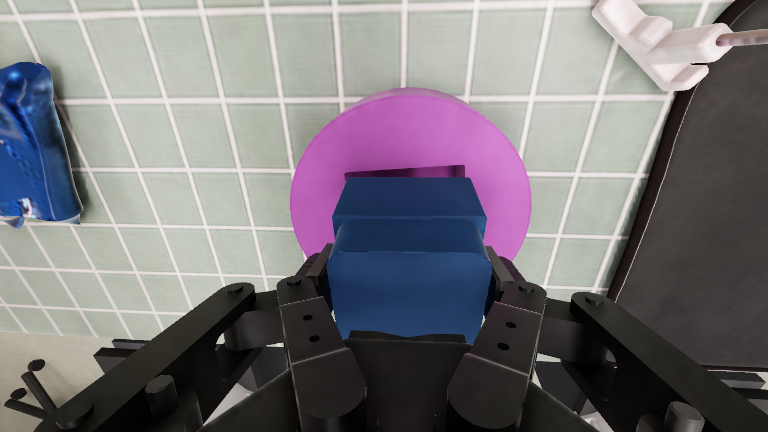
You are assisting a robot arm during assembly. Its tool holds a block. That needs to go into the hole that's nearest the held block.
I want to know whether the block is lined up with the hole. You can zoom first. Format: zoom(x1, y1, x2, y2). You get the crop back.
zoom(260, 90, 540, 370)
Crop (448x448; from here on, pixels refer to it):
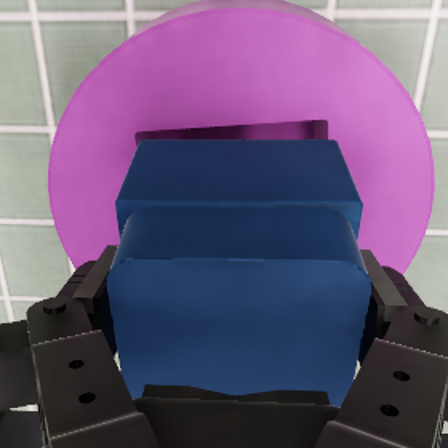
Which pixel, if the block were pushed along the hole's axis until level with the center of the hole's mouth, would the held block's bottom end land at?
[236, 205]
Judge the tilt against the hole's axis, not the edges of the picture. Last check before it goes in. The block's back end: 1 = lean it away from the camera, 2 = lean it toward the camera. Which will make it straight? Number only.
2
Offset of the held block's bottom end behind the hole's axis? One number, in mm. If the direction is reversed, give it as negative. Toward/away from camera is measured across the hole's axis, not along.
-2.3
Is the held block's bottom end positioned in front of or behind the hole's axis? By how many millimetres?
In front, 2.3 mm
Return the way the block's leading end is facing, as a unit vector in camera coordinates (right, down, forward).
[0.07, -0.52, 0.85]
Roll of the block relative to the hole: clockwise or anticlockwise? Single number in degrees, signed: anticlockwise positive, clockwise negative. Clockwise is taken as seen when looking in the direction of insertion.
-4
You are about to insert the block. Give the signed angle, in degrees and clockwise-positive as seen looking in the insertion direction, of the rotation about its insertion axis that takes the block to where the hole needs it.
-4°
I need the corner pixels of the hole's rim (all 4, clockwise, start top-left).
[134, 131], [328, 119], [324, 280], [158, 286]
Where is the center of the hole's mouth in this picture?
[235, 211]
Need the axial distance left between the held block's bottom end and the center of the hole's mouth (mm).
12.3 mm
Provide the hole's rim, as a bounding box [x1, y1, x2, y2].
[134, 119, 328, 286]
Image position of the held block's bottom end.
[236, 222]
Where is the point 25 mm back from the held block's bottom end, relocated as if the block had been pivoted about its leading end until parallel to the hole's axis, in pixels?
[235, 262]
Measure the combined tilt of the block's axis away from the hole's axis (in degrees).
4°
